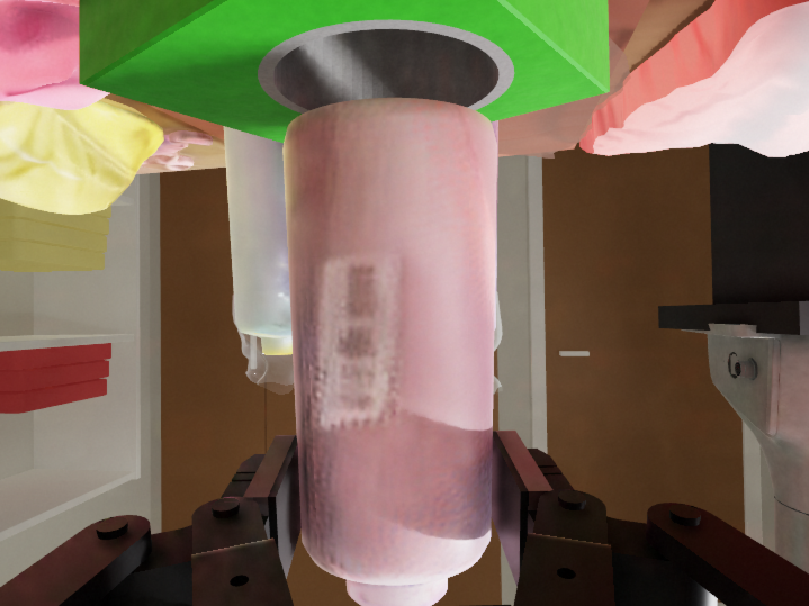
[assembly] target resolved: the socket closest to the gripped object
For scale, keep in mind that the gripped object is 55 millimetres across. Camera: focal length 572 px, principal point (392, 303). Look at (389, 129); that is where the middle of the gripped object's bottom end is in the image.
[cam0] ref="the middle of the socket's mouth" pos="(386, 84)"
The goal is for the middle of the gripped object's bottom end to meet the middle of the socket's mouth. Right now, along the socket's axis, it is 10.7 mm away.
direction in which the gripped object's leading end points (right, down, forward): [-0.02, -1.00, 0.01]
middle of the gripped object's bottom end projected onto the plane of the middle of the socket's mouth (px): (389, 89)
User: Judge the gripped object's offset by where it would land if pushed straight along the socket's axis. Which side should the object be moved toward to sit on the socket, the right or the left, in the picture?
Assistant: left
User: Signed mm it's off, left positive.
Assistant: -1 mm
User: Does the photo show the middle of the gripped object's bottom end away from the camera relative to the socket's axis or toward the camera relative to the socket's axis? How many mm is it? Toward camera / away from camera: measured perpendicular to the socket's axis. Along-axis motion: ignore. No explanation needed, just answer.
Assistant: away, 3 mm
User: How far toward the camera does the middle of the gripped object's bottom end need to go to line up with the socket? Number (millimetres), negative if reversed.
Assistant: 3
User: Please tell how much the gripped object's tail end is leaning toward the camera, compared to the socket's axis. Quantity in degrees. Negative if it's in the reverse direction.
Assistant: 0
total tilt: 0°
